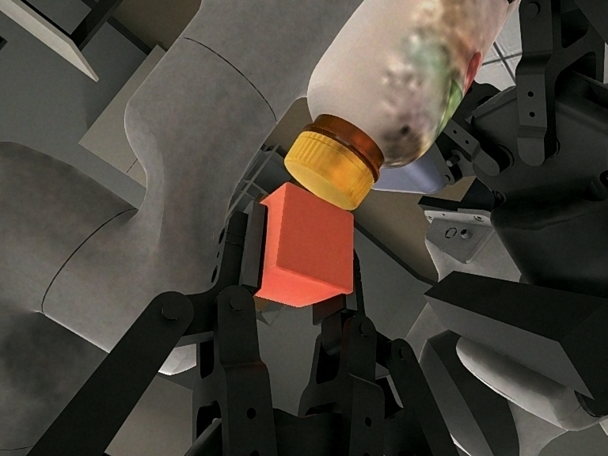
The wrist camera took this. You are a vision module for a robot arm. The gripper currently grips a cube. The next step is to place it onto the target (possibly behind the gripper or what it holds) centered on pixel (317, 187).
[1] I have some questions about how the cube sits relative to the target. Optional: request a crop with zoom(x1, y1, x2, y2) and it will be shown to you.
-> zoom(190, 130, 390, 330)
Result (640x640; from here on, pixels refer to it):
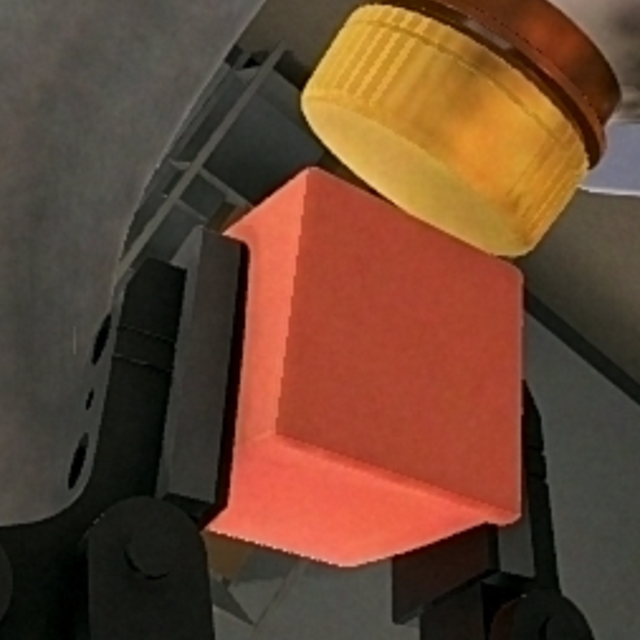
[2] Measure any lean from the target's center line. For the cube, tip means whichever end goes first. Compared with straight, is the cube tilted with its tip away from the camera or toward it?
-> It's tilted with its tip away from the camera.
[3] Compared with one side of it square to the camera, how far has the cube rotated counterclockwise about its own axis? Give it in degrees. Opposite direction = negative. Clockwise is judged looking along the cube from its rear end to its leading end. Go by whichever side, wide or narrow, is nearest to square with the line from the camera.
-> -33.2
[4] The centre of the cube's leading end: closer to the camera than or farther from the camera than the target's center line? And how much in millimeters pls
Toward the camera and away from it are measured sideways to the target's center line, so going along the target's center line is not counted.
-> 0 mm
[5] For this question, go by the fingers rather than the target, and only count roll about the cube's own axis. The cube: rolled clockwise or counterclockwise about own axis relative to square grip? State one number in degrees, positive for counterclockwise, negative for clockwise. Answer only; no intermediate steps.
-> -7.8
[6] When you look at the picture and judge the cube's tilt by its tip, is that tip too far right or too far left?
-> The tip is too far left.
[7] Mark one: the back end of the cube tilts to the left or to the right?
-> right
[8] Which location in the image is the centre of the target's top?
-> (408, 182)
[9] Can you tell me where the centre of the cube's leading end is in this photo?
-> (343, 269)
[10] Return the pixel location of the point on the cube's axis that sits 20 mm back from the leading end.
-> (329, 402)
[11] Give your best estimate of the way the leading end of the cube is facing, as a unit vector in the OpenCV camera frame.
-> [0.08, -0.88, 0.47]
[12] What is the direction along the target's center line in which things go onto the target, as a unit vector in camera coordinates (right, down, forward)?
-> [0.57, -0.82, 0.10]
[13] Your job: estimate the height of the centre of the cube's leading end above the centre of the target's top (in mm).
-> 15
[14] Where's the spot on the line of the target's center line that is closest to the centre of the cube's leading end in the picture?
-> (347, 271)
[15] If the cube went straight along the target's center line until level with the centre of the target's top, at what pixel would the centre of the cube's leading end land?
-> (404, 180)
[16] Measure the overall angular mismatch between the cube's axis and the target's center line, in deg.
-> 35.8
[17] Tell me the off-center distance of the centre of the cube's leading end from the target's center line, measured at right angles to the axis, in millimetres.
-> 1
